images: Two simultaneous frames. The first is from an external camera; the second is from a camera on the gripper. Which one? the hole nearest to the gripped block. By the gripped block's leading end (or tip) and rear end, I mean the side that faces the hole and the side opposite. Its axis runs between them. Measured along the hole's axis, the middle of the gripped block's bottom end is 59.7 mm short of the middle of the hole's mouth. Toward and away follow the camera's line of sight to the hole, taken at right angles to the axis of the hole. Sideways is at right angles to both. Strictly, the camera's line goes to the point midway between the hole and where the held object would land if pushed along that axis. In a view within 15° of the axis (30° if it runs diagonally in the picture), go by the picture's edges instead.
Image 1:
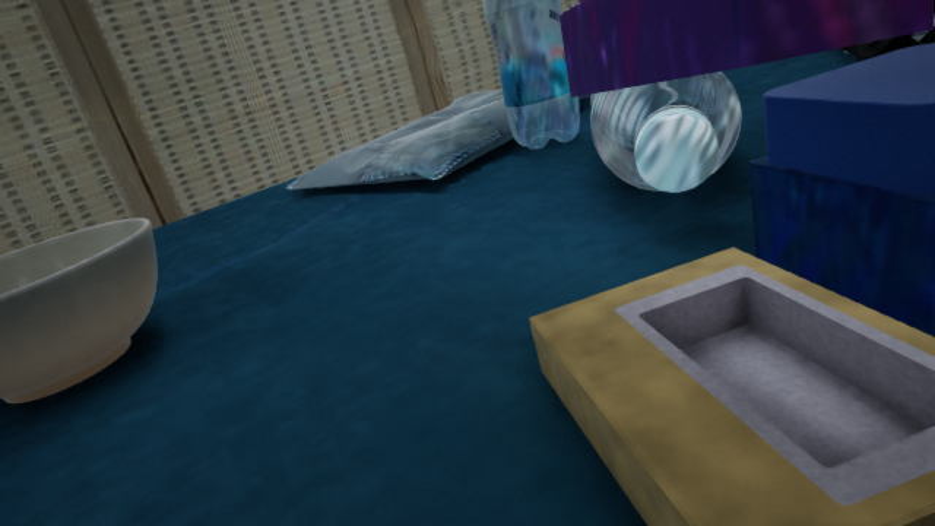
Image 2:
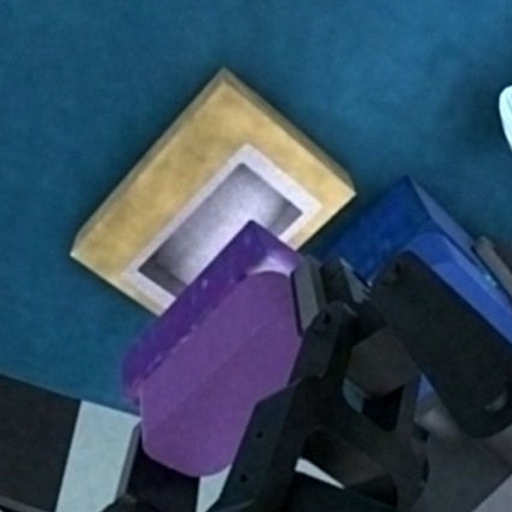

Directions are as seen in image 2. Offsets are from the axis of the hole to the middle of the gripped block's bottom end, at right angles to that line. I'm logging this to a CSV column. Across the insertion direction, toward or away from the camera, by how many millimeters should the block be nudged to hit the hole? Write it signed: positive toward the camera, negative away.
-8.8

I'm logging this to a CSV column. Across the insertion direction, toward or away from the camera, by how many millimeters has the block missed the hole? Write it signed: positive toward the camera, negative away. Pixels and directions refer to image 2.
8.8

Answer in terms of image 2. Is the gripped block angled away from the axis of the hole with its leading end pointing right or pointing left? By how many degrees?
8.1° left

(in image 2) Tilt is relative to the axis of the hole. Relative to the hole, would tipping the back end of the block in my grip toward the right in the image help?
No

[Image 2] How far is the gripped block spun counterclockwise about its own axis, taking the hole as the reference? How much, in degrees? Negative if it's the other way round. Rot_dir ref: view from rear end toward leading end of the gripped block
0.3

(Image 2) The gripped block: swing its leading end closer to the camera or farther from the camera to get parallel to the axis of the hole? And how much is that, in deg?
1.3° closer

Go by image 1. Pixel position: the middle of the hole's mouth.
(776, 348)

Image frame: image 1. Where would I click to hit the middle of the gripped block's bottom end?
(707, 72)

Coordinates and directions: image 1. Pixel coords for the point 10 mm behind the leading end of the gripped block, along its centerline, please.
(702, 15)

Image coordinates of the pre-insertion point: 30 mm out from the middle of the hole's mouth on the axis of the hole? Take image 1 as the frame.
(767, 219)

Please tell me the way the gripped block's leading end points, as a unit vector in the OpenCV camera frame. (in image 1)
[0.19, 0.95, 0.25]

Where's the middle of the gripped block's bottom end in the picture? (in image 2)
(220, 317)

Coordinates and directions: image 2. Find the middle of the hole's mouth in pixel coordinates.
(218, 242)

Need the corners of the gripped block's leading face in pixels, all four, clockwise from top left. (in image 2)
(250, 217), (325, 273), (195, 400), (119, 359)

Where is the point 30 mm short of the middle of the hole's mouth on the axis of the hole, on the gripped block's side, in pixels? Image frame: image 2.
(217, 286)

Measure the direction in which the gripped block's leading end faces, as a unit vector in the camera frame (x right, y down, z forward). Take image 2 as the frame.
[-0.08, -0.48, 0.87]

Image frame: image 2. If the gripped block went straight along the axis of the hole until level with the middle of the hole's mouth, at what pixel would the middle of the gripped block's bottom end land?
(221, 222)

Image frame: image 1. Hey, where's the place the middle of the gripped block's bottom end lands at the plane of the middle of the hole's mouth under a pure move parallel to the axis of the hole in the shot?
(734, 341)

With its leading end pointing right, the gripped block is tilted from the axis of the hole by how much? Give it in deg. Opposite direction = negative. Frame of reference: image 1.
-0.7
